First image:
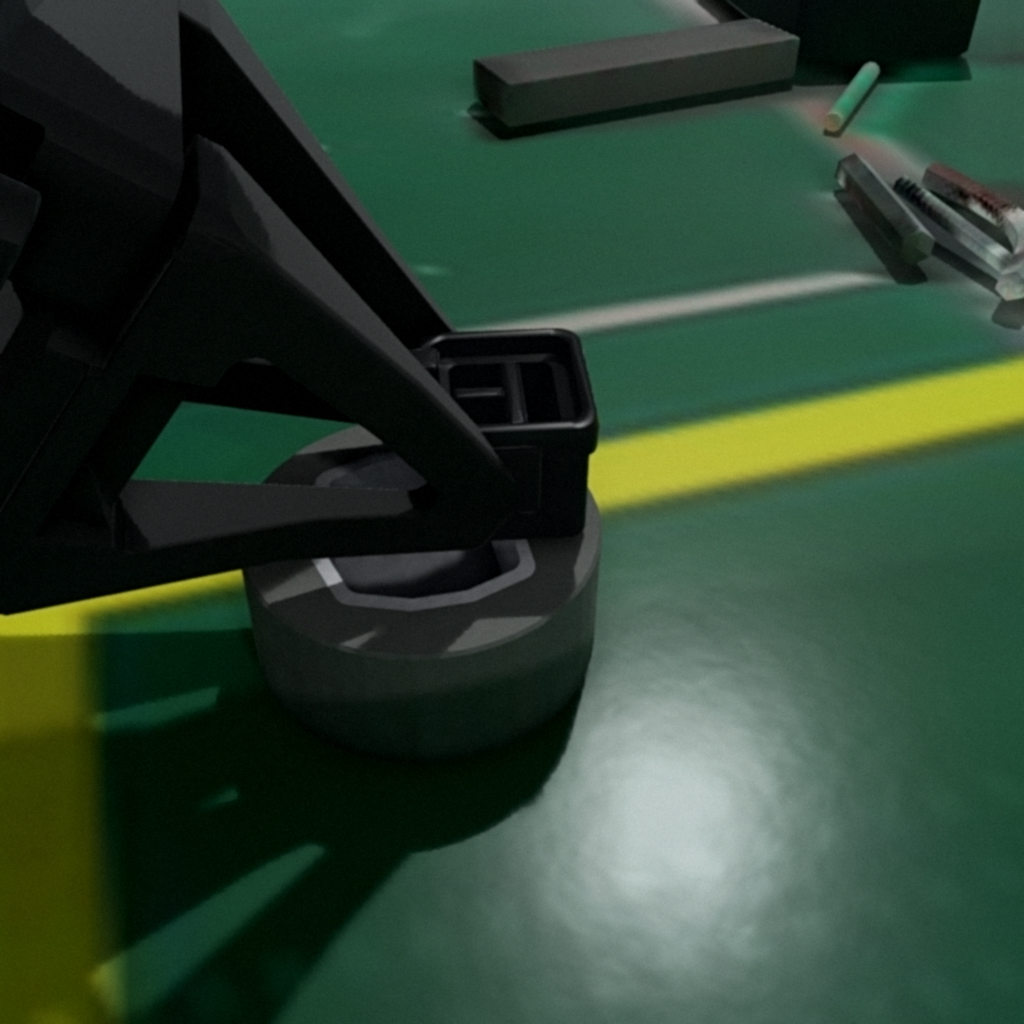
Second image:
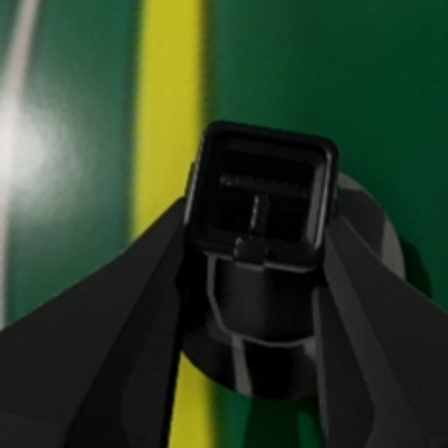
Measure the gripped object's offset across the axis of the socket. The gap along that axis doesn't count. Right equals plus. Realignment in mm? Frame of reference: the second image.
4.5 mm
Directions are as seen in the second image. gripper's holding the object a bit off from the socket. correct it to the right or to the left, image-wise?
to the right
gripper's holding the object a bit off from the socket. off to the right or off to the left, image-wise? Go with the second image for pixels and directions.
to the left
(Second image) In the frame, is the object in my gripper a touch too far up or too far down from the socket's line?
up
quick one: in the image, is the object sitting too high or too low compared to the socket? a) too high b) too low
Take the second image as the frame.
a
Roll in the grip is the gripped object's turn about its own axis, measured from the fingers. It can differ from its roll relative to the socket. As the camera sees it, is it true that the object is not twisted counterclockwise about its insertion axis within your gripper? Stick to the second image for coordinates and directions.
Yes
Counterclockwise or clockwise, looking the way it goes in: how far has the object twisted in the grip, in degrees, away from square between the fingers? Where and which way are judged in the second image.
clockwise, 8 degrees
